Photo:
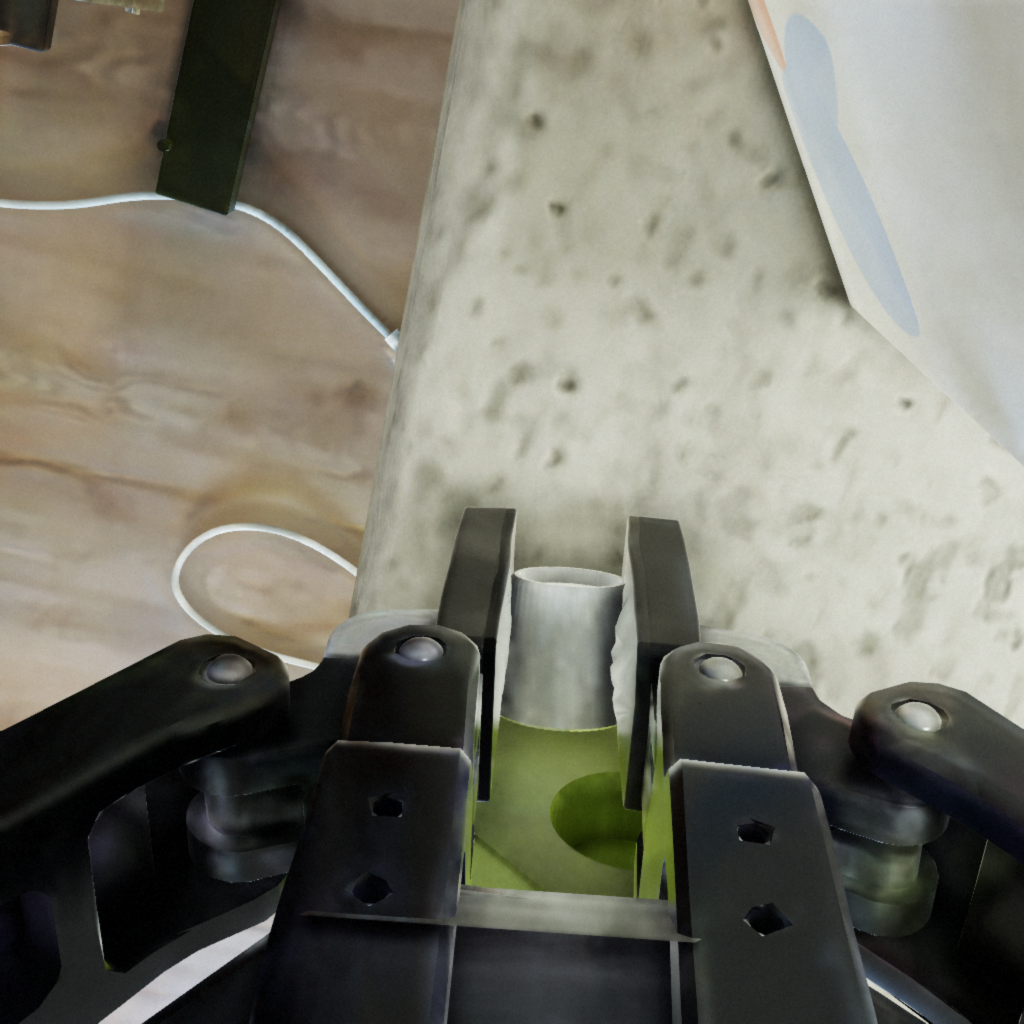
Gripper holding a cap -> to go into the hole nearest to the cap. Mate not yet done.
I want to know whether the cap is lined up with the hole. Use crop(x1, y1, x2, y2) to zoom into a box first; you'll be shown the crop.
crop(330, 440, 890, 1000)
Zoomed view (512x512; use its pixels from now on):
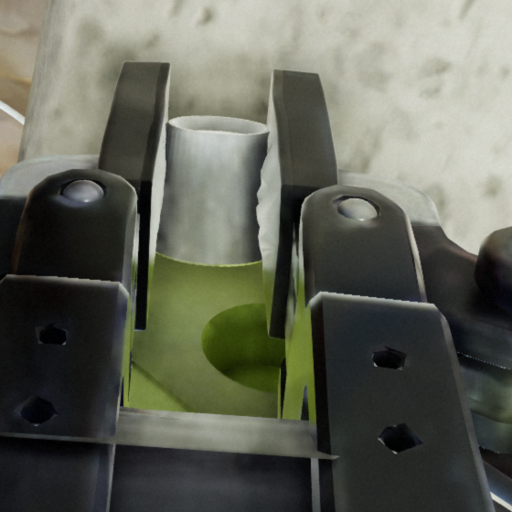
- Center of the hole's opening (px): (275, 346)
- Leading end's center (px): (210, 248)
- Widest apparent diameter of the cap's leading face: 127 px
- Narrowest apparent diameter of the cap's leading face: 36 px
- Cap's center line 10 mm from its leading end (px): (214, 180)
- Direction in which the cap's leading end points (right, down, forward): [-0.06, 0.99, 0.12]
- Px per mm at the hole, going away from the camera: 4.4
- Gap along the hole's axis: 7.9 mm
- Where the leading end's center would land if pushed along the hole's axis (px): (205, 295)
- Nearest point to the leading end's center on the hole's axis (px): (281, 297)

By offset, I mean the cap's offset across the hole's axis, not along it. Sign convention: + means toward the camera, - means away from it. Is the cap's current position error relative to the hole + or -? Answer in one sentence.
The error is -.

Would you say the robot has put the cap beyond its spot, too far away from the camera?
Yes

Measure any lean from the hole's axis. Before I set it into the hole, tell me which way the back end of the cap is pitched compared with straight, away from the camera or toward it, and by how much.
Away from the camera by 14.7°

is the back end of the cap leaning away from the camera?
yes

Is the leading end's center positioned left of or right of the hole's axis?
Left

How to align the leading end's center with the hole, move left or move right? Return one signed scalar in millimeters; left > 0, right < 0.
-10.6

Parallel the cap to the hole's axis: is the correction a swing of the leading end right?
No

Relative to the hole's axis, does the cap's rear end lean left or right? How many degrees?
2.8° left
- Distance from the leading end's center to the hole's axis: 14.3 mm
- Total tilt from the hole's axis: 15.0°
